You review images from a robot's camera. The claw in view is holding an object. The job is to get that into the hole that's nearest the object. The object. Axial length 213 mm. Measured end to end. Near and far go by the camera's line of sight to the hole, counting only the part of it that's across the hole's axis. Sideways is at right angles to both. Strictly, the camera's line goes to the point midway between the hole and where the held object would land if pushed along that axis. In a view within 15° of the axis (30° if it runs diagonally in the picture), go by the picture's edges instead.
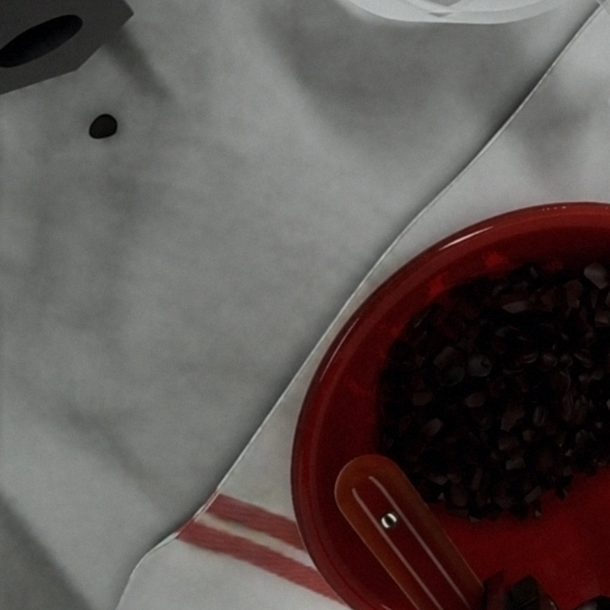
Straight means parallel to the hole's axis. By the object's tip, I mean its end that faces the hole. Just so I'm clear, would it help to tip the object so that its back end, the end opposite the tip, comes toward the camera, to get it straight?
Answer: No
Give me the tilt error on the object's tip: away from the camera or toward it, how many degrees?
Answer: Away from the camera, 11.1°
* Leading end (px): (350, 461)
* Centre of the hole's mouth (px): (39, 41)
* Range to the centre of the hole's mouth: 16.5 cm
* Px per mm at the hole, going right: 5.3
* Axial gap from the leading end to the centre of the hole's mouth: 109 mm
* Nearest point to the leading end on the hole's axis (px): (351, 460)
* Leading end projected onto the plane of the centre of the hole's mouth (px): (37, 42)
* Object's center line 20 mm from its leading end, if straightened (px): (394, 521)
